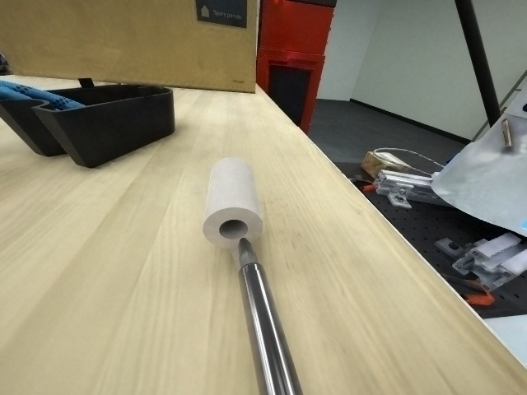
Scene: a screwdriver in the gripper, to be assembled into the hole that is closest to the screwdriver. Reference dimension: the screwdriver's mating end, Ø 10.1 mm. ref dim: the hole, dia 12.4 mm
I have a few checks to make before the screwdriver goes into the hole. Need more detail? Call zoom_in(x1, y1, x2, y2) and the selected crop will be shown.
zoom_in(180, 200, 290, 310)
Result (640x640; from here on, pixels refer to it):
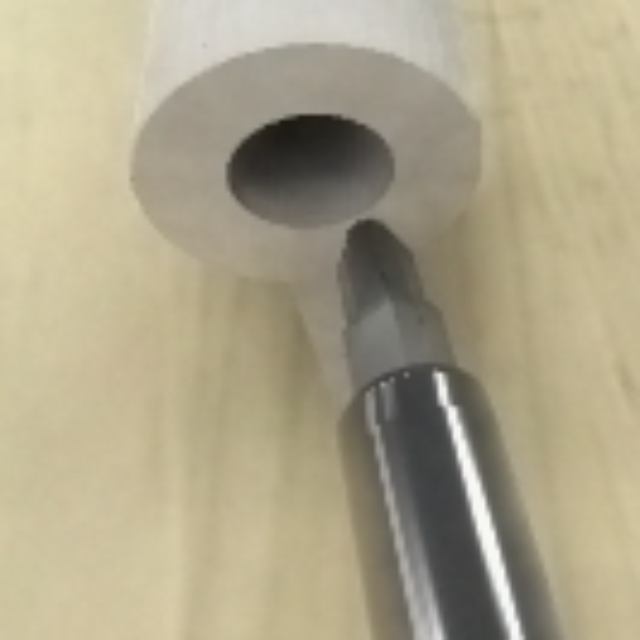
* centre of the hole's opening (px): [312, 173]
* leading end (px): [365, 228]
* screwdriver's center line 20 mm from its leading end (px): [429, 488]
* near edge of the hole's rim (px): [307, 114]
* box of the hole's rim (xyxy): [227, 114, 394, 228]
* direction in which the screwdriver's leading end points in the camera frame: [-0.28, -0.61, 0.74]
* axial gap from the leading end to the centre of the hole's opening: 4.0 mm
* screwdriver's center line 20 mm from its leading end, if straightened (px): [386, 493]
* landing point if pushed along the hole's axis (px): [362, 187]
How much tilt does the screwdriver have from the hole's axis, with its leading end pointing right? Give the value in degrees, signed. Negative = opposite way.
-7
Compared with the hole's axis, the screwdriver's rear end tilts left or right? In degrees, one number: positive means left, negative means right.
-7
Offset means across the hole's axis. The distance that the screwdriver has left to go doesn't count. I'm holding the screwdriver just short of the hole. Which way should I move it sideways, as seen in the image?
Left.
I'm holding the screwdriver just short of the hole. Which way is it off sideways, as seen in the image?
Right.
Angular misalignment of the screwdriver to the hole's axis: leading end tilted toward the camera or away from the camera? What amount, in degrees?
toward, 1 degree
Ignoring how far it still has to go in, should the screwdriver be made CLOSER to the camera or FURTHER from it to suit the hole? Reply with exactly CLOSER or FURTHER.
CLOSER
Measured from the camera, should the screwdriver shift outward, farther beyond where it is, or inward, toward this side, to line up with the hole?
Inward
